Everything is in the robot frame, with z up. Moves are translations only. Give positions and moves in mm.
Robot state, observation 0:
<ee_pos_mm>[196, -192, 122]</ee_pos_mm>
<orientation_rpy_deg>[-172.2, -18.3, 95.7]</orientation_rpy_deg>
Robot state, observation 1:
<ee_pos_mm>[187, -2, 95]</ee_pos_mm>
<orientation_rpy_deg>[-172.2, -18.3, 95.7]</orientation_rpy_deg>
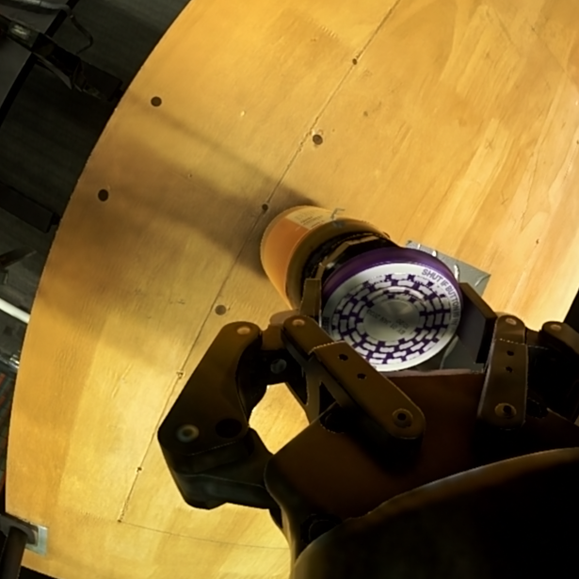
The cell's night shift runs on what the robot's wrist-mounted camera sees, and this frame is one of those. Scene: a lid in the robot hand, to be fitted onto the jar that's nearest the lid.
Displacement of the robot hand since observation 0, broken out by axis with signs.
[-9, 190, -27]
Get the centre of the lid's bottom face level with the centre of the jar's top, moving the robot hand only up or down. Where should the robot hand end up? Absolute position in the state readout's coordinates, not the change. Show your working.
Now at [187, -2, 95]
Move by [0, 0, -19]
x: 187 + 0 = 187
y: -2 + 0 = -2
z: 95 - 19 = 76
Final answer: [187, -2, 76]
